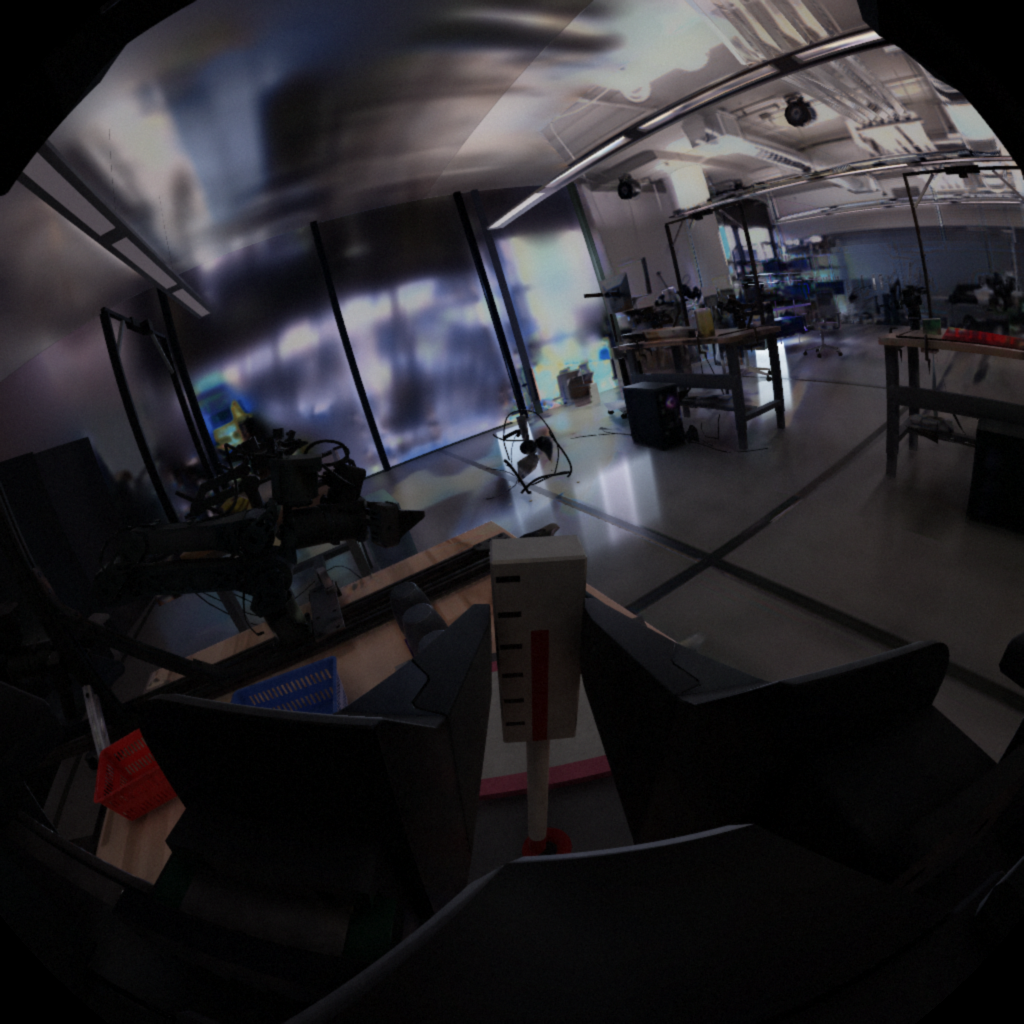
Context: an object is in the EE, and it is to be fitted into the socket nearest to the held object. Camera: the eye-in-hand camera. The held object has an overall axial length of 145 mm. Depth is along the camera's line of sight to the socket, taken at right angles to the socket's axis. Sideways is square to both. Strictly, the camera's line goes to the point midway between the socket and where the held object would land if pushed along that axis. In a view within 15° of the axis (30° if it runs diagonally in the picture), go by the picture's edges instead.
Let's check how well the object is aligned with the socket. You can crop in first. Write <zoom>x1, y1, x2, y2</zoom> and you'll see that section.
<zoom>480, 810, 580, 910</zoom>
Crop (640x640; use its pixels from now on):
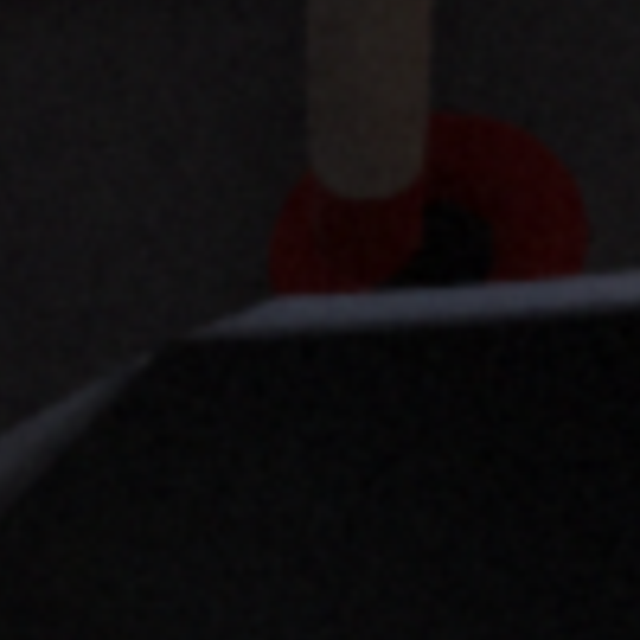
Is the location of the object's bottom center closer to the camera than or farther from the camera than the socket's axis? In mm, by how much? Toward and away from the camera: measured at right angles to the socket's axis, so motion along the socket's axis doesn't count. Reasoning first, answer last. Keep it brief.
Bottom at (366, 258), socket at (426, 246)
Gap along the axis ≈ 6.8 mm
Pushed straight in, it lands at (388, 293)
Its miss has a component of 24.5 px closer to the camera
Scale that way ≈ 12.35 px/mm
Offset = 24.5 / 12.35 = 2.0 mm
Final answer: Closer, 2.0 mm
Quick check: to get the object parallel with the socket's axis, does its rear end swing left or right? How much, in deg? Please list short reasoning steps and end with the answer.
Bottom at (366, 258)
30 mm back along its center line: (368, 60)
If it were straight, that would be at (253, 73)
The difference has a component of 106.1 px right
At about 17.07 px/mm, that's 106.1 / 17.07 = 6.2 mm
Its rear end leans asin(6.2 / 30) = 12° that way, so its bottom points left
Final answer: Left, 12 deg
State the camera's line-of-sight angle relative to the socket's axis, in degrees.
26 deg
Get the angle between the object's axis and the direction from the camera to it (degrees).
24 deg
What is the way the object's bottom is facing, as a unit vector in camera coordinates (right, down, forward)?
[0.04, 0.92, 0.38]
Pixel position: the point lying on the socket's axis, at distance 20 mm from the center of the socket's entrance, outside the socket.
(361, 133)
